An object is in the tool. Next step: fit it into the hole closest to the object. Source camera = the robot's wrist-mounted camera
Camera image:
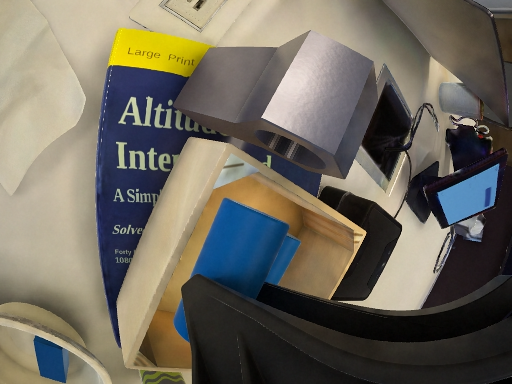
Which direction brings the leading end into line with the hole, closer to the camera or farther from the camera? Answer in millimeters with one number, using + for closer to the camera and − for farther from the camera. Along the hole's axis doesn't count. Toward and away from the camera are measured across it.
-2.3
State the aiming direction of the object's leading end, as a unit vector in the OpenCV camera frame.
[0.39, -0.92, 0.04]
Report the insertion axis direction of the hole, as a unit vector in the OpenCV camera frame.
[0.46, -0.89, 0.00]
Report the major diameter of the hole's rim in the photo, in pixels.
80
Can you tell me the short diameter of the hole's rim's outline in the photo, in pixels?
18
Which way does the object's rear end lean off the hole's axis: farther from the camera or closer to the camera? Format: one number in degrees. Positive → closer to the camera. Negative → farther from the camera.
2
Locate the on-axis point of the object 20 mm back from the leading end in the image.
(238, 255)
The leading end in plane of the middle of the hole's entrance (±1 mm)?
no
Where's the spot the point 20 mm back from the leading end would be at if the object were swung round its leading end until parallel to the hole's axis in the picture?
(235, 253)
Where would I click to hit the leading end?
(257, 210)
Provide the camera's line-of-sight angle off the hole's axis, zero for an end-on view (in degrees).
77
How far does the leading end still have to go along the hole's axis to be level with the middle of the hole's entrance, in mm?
28.3 mm
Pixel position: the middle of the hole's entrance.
(289, 150)
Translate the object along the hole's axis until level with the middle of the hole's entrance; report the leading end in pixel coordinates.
(288, 148)
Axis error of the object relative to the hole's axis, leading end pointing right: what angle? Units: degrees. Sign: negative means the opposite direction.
-4
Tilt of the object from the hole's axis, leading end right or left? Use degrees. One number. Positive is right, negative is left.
-4
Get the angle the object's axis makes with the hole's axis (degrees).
4
